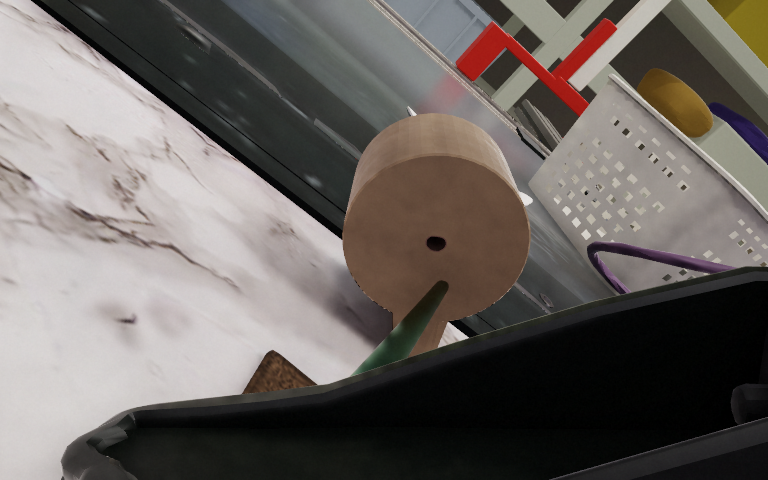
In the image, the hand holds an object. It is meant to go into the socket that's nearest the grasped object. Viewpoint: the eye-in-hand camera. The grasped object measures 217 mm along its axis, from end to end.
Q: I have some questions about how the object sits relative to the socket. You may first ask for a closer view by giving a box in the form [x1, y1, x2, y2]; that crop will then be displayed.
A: [370, 210, 510, 350]
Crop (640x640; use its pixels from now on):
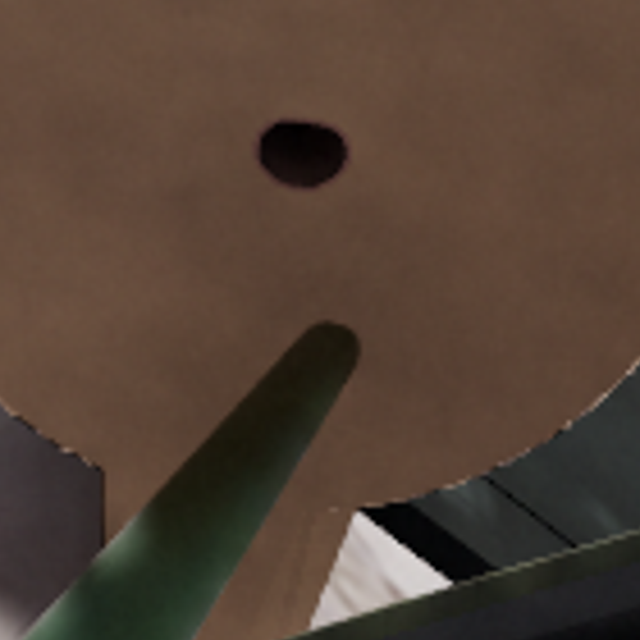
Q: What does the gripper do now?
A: Swing the object's rear end 15° right and 11° farther from the camera, pivoting on its leading end. Move the object 1.0 mm left and 2.7 mm closer to the camera. Then slide it straight in.
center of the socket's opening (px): [301, 154]
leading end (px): [337, 338]
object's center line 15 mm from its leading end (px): [262, 447]
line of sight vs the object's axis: 23°
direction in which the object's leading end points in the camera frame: [0.31, -0.27, 0.91]
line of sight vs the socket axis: 26°
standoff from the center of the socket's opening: 15.3 mm
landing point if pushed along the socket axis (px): [324, 198]
